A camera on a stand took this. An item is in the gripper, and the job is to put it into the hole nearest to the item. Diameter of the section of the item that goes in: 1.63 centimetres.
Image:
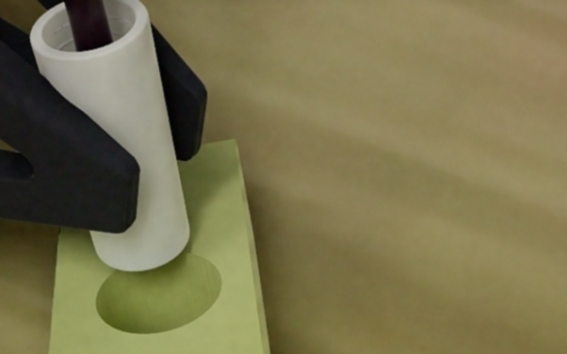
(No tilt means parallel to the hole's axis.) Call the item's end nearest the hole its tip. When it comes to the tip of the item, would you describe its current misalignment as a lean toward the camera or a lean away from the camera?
Away
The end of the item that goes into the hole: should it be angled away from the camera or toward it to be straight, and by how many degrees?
Toward the camera, 6°
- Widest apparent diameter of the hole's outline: 128 px
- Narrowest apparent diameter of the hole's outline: 78 px
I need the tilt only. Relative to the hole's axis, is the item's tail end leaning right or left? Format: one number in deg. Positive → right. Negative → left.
0
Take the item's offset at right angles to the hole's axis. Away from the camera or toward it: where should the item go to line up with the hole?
Toward it
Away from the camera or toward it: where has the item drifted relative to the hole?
Away from it
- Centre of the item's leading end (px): (142, 239)
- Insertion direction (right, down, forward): [0.19, 0.76, 0.62]
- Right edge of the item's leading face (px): (189, 227)
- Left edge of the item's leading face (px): (95, 251)
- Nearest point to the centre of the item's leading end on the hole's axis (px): (154, 277)
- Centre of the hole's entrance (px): (158, 291)
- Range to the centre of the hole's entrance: 18.1 cm
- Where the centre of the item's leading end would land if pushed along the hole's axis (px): (146, 252)
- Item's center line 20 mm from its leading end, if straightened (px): (116, 135)
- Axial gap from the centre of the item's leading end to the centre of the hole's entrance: 2.8 mm
